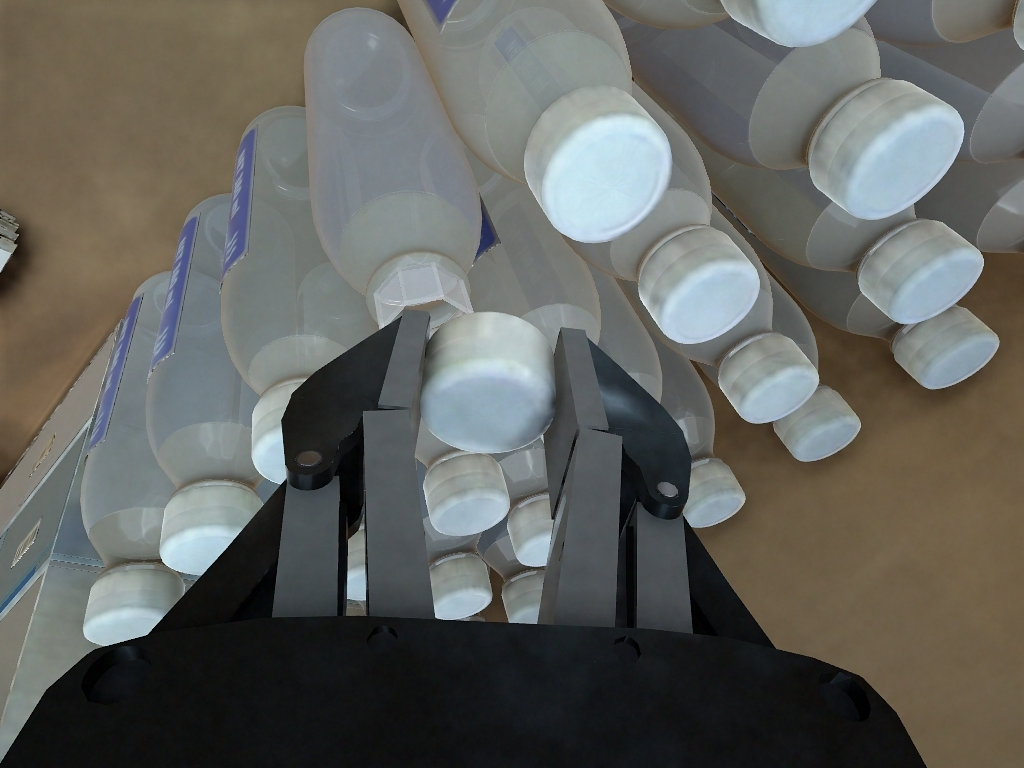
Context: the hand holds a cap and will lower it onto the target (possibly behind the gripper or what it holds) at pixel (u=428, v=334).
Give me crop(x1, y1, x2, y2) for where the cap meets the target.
crop(330, 190, 620, 480)
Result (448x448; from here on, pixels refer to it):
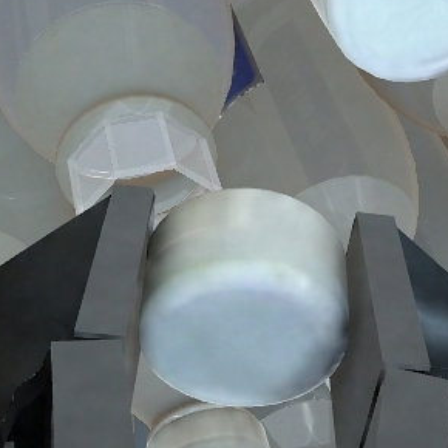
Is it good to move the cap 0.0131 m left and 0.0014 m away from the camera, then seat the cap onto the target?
Not yet. Swing the cap's rear end 14.2 deg right and 3.5 deg away from the camera, pivoting on its leading end. Then make that move, and slide it straight on.
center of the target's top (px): (152, 223)
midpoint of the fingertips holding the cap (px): (245, 272)
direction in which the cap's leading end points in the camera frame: [0.00, -0.72, 0.69]
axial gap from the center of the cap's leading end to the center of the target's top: 0.0168 m
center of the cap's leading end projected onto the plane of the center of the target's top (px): (223, 197)
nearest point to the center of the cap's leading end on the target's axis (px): (169, 291)
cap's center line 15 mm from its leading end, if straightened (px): (268, 332)
